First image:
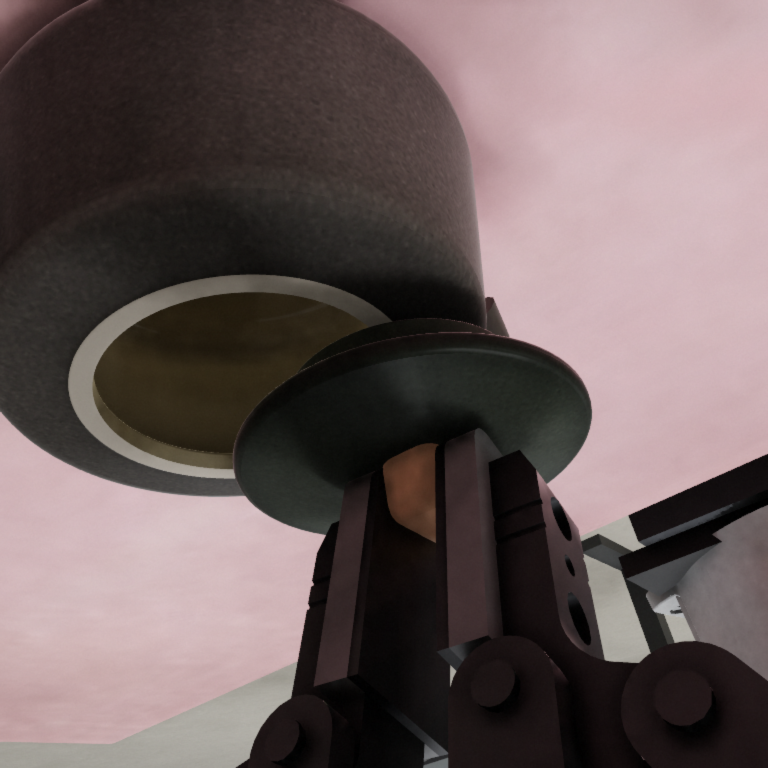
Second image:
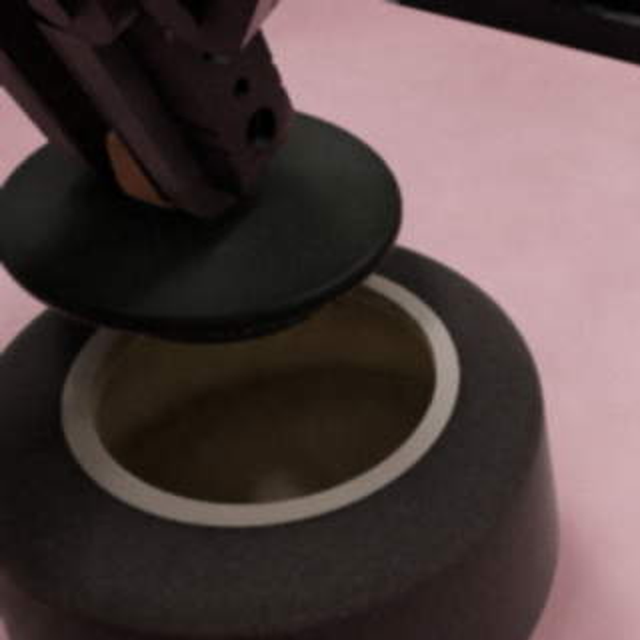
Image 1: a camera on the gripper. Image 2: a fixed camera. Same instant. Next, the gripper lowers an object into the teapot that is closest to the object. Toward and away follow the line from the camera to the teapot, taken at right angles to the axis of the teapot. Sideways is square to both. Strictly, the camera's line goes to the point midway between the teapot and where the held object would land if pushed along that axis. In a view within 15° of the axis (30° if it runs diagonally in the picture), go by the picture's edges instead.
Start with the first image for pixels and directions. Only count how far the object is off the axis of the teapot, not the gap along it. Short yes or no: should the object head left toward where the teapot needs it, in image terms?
Yes
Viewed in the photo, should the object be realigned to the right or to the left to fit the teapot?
Left
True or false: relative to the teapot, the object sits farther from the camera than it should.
True
